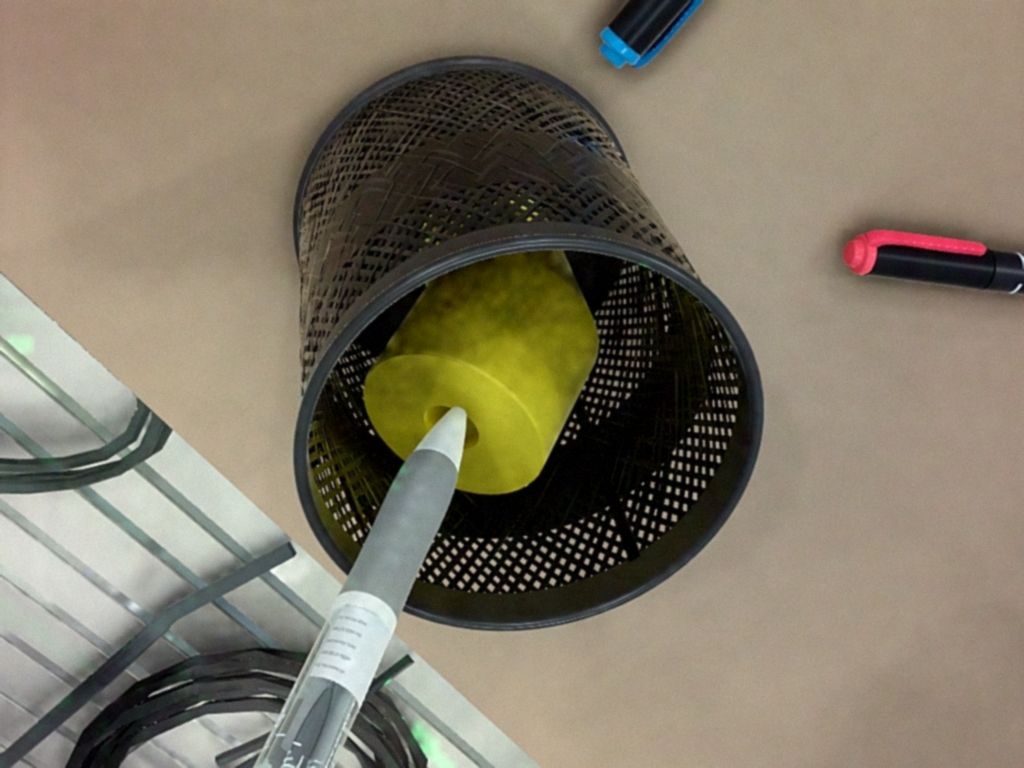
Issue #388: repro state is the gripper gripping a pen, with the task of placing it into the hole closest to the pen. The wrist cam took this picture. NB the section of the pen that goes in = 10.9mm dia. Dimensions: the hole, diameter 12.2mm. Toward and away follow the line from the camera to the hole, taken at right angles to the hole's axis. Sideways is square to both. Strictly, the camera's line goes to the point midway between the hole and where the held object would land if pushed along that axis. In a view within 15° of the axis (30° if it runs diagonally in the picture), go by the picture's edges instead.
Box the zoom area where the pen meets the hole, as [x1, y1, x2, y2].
[260, 300, 550, 590]
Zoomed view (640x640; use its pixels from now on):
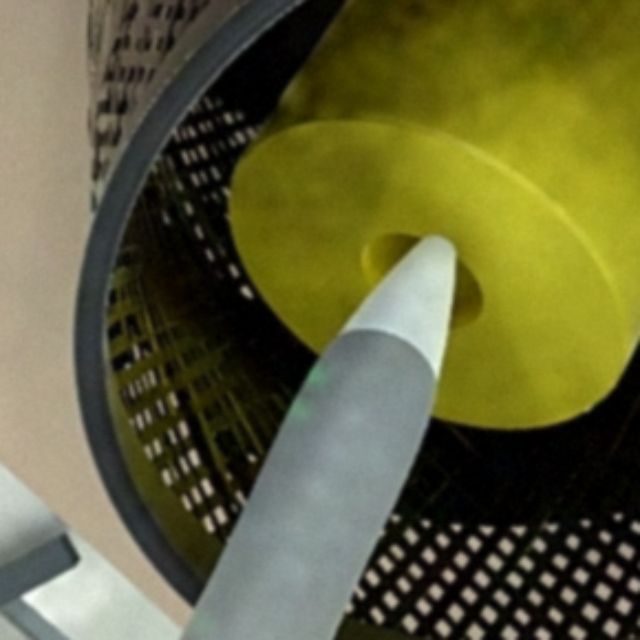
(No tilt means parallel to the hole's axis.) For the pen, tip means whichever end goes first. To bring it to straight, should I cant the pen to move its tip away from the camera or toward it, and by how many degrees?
Tip toward the camera, 7.9°
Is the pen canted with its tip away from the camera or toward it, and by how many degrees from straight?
Tip away from the camera, 7.9°
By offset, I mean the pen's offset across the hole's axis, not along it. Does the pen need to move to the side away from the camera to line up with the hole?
Yes
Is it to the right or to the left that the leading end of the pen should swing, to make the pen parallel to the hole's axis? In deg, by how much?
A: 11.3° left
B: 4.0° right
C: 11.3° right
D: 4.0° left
B
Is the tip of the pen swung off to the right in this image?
No.
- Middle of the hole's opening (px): [422, 281]
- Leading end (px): [438, 248]
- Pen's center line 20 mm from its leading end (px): [365, 405]
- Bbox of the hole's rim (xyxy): [362, 233, 483, 328]
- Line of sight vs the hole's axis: 53.9°
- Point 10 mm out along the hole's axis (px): [376, 360]
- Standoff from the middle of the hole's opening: 2.8 mm
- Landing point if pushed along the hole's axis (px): [451, 226]
